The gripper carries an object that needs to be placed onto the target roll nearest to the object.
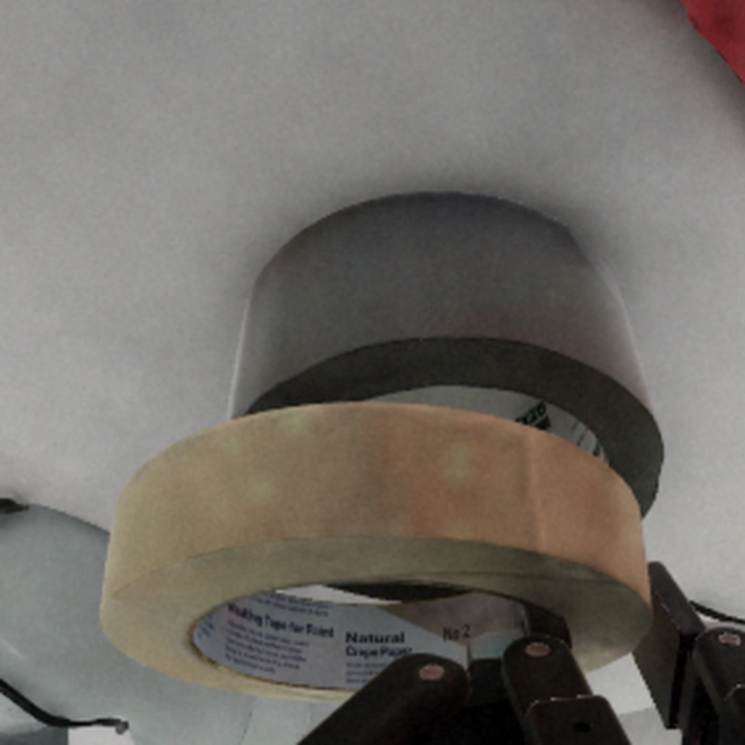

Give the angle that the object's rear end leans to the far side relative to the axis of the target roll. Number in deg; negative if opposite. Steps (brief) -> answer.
If it were straight, the object would be seen about 58° from end-on
It's seen about 66° from end-on
Its rear end leans 66 - 58 = 8° to the far side, so its leading end points to the near side
Final answer: +8

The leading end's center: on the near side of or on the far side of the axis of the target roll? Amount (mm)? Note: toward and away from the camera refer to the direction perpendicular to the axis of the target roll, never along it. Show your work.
Leading end at (377, 543), target roll at (443, 501)
Gap along the axis ≈ 10.0 mm
Pushed straight on, it lands at (376, 507)
Its miss has a component of 3.7 px to the far side
Scale that way ≈ 2.49 px/mm
Offset = 3.7 / 2.49 = 1.5 mm
Final answer: 1.5 mm to the far side

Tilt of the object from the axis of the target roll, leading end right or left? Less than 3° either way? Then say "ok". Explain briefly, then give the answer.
Leading end at (377, 543)
20 mm back along its center line: (376, 629)
If it were straight, that would be at (378, 624)
The difference has a component of 2.0 px left
At about 4.68 px/mm, that's 2.0 / 4.68 = 0.4 mm
Its rear end leans asin(0.4 / 20) = 1° that way, so its leading end points right
Final answer: ok

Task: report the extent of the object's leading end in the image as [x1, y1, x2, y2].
[115, 397, 639, 622]

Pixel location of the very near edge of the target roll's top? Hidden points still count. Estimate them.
(449, 334)

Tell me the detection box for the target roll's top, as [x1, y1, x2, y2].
[217, 338, 665, 604]

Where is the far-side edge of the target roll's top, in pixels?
(439, 604)

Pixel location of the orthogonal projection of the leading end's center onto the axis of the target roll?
(445, 537)
